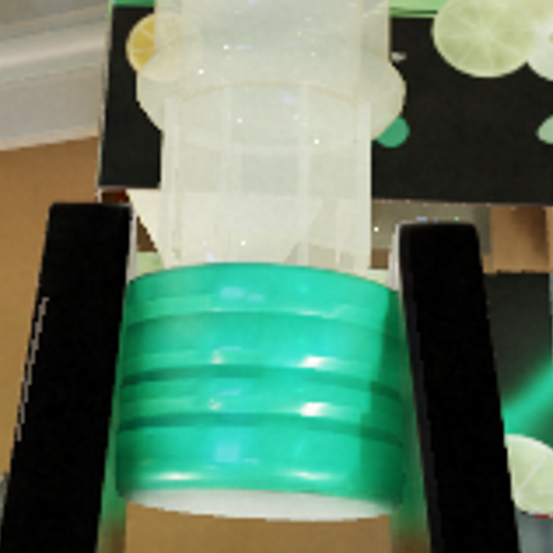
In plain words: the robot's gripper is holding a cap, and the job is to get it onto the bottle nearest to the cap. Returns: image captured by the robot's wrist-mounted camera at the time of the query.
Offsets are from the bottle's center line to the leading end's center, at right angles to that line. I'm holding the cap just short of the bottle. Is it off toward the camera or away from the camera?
It's off toward the camera.
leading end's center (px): (262, 296)
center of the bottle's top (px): (264, 262)
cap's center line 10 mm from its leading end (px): (258, 412)
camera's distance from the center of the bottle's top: 12.9 cm
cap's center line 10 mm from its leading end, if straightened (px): (258, 412)
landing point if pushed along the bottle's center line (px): (264, 253)
